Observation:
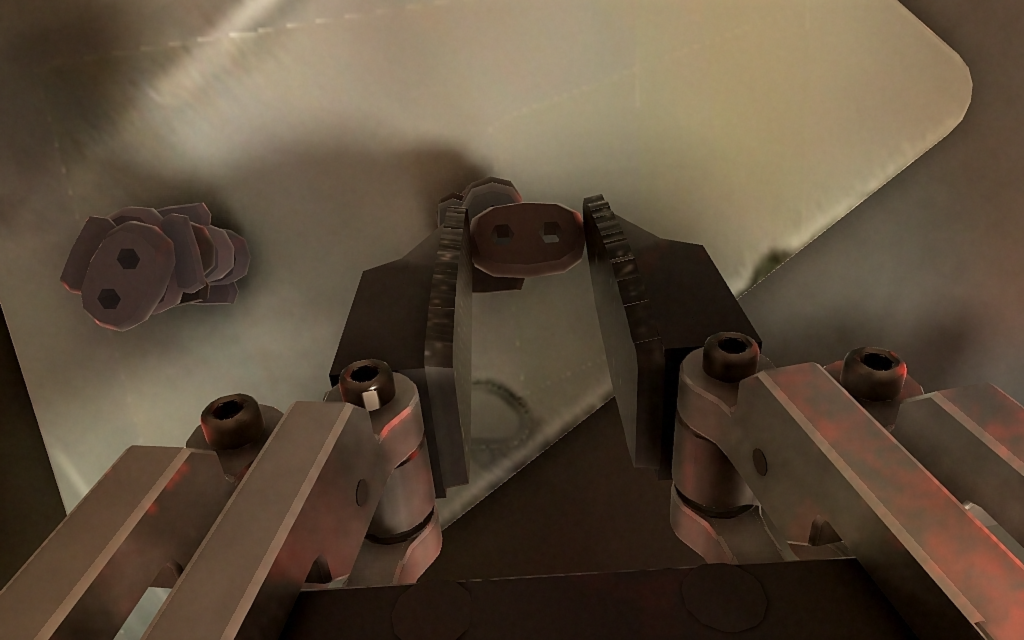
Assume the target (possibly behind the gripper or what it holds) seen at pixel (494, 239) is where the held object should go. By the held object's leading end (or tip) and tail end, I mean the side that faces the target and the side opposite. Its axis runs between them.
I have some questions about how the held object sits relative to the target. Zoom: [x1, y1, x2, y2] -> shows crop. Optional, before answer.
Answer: [430, 160, 640, 370]
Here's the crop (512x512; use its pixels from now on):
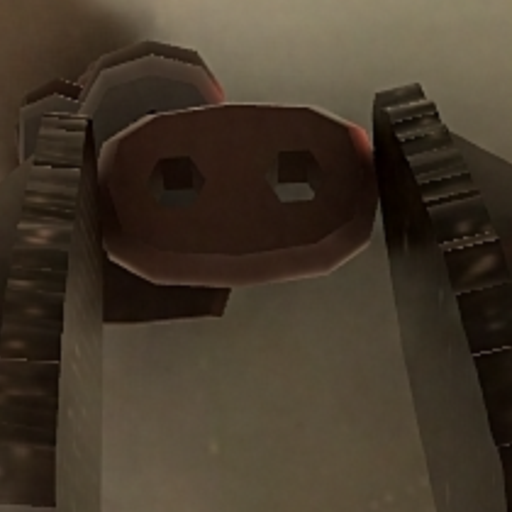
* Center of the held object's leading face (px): [236, 210]
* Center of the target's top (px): [156, 192]
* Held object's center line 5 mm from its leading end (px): [235, 188]
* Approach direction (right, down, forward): [0.00, -0.19, 0.98]
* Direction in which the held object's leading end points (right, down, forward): [0.04, 0.23, 0.97]
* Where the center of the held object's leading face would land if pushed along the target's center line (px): [235, 204]

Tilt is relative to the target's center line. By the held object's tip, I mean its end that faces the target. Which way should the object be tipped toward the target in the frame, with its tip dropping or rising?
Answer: rising

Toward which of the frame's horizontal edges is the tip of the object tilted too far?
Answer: Toward the bottom edge

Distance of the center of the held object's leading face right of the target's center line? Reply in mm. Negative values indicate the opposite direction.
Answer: +6.5

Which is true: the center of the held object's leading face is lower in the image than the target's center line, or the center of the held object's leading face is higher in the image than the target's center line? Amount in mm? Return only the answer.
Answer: Lower, 0.9 mm

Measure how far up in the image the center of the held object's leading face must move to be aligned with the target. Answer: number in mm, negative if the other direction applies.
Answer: +0.9
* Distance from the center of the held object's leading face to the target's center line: 6.6 mm
